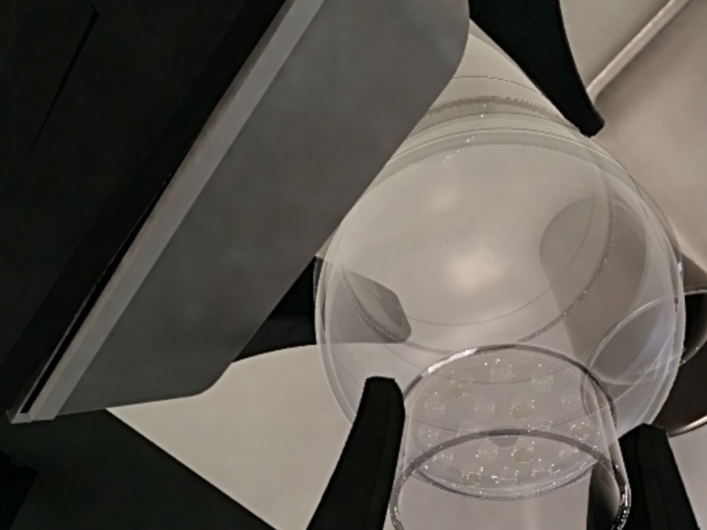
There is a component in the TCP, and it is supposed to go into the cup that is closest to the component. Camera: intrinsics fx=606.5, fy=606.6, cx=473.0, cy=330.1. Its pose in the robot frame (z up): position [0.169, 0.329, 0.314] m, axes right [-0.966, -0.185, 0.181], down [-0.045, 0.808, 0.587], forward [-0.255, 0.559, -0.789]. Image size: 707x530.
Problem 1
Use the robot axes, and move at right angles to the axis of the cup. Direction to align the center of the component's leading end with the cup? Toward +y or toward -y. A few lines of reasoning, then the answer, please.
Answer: Move to the right ≈ -1.6 mm, along [-0.86, -0.51, 0.00]
Move away from the viewer ≈ 6.0 mm, along [-0.51, 0.86, 0.00]
y: -1.6 × -0.51 + 6.0 × 0.86 = 6.0 mm
Answer: +y

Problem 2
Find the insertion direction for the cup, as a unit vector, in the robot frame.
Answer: [0.00, 0.00, -1.00]

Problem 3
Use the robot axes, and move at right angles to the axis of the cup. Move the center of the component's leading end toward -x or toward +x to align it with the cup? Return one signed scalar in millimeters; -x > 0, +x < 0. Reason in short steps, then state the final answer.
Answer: Move to the right ≈ -1.6 mm, along [-0.86, -0.51, 0.00]
Move away from the viewer ≈ 6.0 mm, along [-0.51, 0.86, 0.00]
x: -1.6 × -0.86 + 6.0 × -0.51 = -1.7 mm
Answer: 1.7

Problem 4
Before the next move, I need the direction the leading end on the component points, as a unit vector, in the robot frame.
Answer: [-0.17, -0.05, -0.98]

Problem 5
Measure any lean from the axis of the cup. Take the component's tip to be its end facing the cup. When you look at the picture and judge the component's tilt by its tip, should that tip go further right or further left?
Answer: The tip should go further left.

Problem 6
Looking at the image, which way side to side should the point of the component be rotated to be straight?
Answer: Left

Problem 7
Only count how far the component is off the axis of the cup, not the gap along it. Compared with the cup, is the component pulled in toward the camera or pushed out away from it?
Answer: Pulled in

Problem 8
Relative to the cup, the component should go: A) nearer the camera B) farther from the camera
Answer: B

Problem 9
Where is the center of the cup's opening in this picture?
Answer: (479, 243)

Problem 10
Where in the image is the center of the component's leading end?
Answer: (495, 268)

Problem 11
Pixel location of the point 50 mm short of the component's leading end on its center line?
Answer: (502, 401)

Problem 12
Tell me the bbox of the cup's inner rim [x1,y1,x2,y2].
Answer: [340, 104, 609, 350]

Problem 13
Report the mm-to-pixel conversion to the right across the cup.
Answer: 3.3

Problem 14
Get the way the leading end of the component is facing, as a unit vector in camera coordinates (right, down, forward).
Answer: [0.00, -0.61, 0.79]

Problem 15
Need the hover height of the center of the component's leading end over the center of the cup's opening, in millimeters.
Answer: 25.3 mm

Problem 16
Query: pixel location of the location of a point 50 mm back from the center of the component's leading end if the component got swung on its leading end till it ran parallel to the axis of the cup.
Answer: (548, 396)

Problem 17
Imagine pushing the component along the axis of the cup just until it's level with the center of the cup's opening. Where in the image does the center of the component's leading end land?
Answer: (477, 225)

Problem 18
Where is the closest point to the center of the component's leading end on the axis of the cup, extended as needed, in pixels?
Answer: (496, 288)
